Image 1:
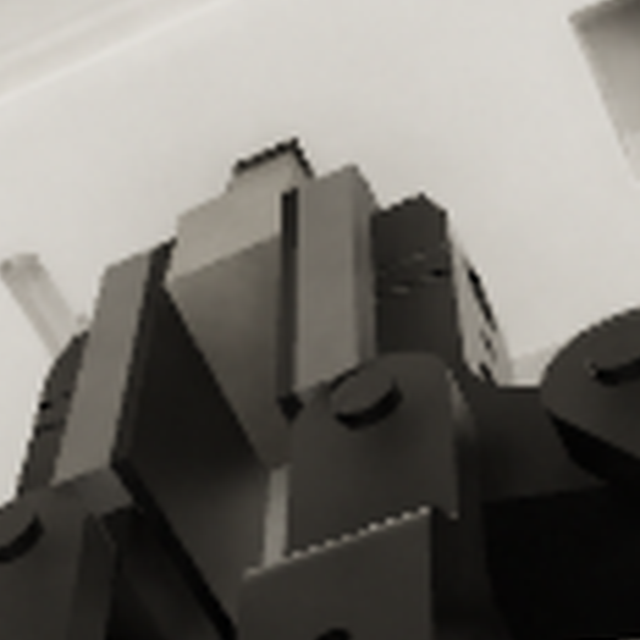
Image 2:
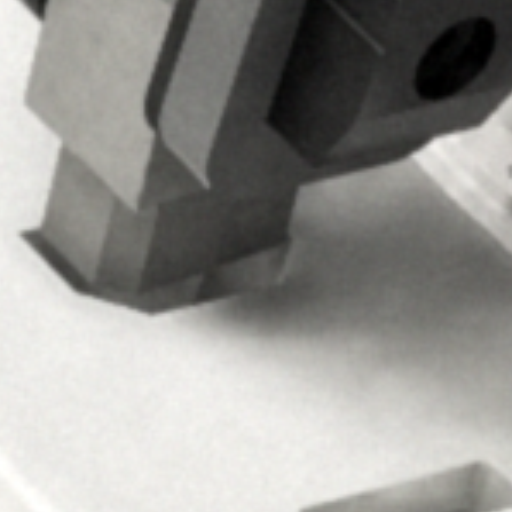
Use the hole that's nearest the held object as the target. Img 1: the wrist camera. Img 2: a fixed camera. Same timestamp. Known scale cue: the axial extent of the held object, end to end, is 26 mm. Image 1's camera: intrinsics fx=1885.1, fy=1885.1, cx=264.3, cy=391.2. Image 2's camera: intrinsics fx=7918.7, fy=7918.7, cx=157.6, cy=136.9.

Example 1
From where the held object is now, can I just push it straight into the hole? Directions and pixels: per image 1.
No. Swing the held object's tail end 2.8 deg right and 4.7 deg farther from the camera, pivoting on its leading end. Then slide it straight in.
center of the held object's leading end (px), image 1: x=292, y=236
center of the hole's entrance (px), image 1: x=290, y=233
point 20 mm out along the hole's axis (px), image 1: x=286, y=338
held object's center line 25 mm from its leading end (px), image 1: x=274, y=352
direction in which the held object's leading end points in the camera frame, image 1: [0.08, -0.48, 0.87]
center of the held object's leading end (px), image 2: x=173, y=233
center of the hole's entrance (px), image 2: x=172, y=250
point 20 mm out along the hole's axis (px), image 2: x=255, y=4
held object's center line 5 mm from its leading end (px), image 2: x=188, y=174
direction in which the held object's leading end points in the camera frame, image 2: [-0.19, 0.77, 0.61]
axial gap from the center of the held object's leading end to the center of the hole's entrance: 1 mm
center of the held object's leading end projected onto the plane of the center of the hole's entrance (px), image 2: x=168, y=247
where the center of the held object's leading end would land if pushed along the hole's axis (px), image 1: x=293, y=231
